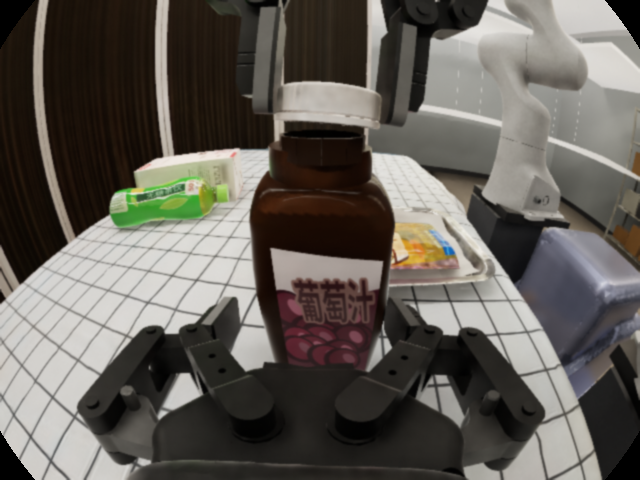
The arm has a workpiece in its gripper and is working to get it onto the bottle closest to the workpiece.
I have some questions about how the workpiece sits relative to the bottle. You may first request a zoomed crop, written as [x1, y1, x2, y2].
[230, 40, 390, 200]
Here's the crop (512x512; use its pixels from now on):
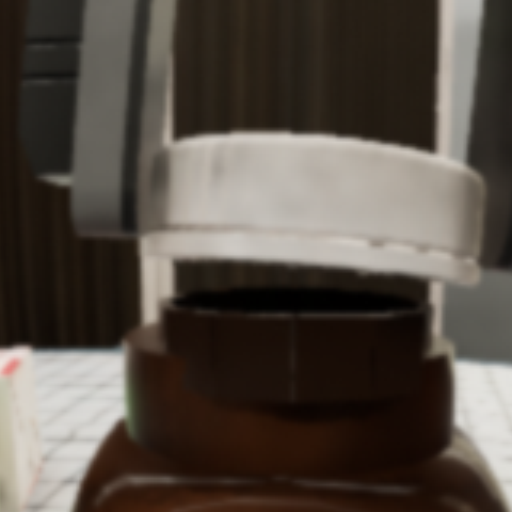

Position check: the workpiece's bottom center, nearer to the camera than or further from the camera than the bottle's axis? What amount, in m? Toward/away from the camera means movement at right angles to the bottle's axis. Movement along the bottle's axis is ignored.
Can't tell exactly from this view: probably between 0.004 m nearer and 0.011 m further. A closer look or another angle would help.

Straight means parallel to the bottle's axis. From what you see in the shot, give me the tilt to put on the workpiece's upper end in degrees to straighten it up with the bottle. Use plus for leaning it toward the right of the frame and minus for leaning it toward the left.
-3.8°

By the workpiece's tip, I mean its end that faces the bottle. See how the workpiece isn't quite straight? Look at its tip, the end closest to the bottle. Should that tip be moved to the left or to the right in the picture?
Right

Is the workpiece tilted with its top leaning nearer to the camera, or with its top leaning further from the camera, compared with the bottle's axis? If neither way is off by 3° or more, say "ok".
further

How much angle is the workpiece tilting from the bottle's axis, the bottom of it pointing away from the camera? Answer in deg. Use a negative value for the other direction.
-4.8

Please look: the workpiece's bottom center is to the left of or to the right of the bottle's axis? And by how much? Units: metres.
0.002 m right
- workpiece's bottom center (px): (310, 267)
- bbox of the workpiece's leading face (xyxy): [143, 256, 478, 286]
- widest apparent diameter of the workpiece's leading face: 335 px
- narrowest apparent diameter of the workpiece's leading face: 8 px
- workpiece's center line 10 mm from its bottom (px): (318, 184)
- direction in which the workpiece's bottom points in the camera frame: [-0.08, 0.90, 0.43]
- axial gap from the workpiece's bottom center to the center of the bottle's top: 0.004 m
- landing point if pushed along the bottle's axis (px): (310, 301)
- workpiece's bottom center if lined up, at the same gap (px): (296, 265)
